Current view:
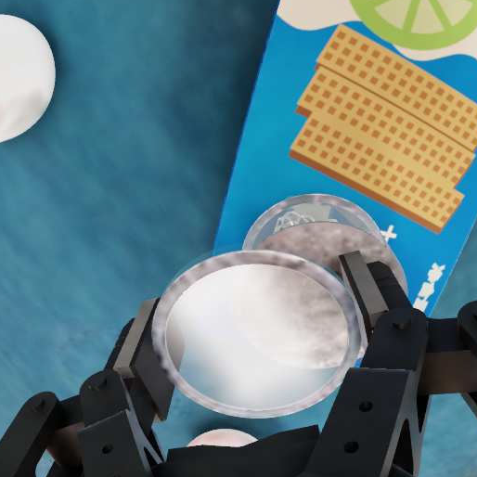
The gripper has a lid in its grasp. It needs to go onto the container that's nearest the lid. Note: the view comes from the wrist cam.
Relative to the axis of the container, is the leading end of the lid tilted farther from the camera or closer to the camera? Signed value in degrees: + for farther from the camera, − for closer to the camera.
1
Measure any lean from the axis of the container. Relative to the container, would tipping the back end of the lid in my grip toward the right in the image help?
No
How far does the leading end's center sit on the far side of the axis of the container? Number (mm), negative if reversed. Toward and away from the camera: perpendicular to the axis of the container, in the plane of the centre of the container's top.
0.5
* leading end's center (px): (256, 334)
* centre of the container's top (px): (319, 303)
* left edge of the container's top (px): (229, 305)
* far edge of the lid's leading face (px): (262, 405)
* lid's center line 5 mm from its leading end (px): (256, 344)
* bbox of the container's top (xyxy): [229, 219, 406, 370]
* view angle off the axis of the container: 33°
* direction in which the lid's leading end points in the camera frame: [-0.07, -0.38, 0.92]
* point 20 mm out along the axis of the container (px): (324, 340)
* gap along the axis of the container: 15.4 mm
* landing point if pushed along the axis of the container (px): (259, 305)
